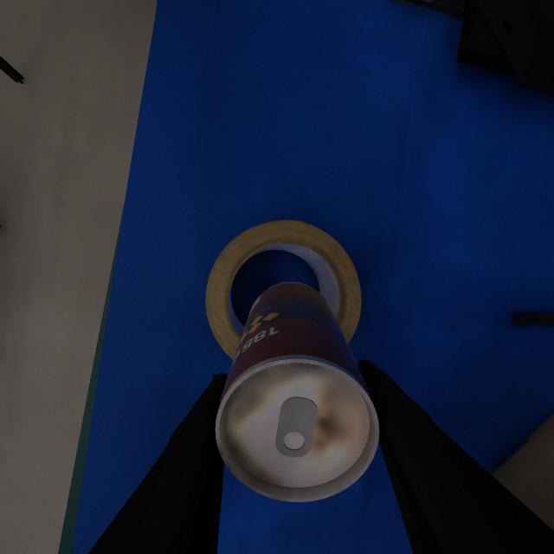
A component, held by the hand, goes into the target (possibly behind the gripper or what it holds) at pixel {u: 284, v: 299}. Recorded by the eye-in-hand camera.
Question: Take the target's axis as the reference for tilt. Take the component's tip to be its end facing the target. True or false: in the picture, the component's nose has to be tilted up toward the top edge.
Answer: False
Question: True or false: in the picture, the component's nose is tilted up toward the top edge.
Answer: True
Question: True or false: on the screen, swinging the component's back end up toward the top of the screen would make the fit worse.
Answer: False
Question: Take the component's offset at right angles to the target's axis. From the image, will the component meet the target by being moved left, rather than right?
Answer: Yes
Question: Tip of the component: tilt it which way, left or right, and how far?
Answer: 8.3° to the left
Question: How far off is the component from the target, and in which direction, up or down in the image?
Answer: 11.9 mm down
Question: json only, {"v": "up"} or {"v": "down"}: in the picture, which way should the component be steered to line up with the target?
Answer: {"v": "up"}
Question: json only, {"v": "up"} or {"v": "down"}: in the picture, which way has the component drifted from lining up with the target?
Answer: {"v": "down"}
